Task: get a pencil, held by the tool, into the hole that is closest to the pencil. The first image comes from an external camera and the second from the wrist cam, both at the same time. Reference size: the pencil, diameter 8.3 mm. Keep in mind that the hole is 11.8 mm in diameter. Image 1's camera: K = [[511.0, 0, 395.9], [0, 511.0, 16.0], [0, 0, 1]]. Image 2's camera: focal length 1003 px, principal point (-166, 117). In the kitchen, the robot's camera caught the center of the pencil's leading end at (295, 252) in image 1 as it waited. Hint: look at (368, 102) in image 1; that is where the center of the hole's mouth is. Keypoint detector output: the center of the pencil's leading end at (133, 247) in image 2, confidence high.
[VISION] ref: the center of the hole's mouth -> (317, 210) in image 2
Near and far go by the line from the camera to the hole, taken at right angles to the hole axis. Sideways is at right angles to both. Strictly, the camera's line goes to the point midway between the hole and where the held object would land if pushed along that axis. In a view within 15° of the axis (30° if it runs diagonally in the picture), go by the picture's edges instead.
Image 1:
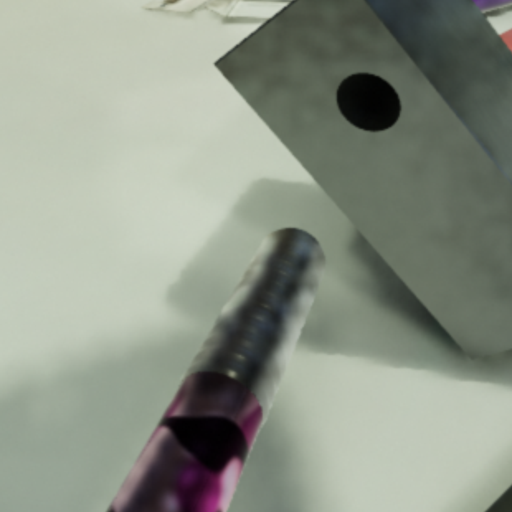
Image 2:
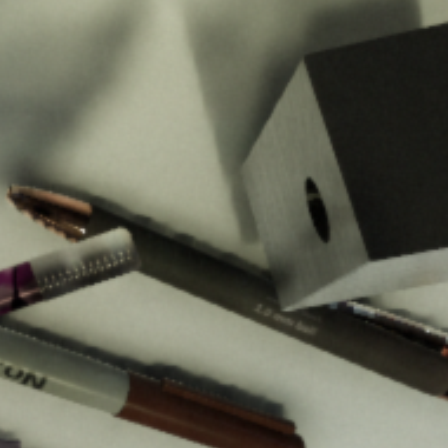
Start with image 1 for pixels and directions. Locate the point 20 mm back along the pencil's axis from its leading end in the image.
(211, 423)
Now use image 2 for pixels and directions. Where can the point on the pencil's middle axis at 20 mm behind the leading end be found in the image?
(29, 282)
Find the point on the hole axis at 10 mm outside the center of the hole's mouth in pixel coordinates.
(257, 221)
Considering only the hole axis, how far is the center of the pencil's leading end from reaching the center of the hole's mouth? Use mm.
31.6 mm
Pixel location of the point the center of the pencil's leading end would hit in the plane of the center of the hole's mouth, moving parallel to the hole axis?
(314, 211)
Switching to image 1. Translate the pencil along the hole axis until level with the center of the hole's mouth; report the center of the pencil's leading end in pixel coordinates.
(374, 111)
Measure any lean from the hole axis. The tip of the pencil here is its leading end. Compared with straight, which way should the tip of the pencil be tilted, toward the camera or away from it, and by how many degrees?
Toward the camera, 8°
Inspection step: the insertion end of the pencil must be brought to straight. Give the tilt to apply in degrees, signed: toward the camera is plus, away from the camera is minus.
8°
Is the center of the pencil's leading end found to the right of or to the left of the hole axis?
right
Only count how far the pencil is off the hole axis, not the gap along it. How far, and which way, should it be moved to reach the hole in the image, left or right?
1.7 mm left
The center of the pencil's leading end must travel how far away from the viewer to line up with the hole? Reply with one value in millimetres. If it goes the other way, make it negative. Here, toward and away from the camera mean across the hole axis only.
-1.0
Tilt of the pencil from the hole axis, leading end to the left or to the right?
left
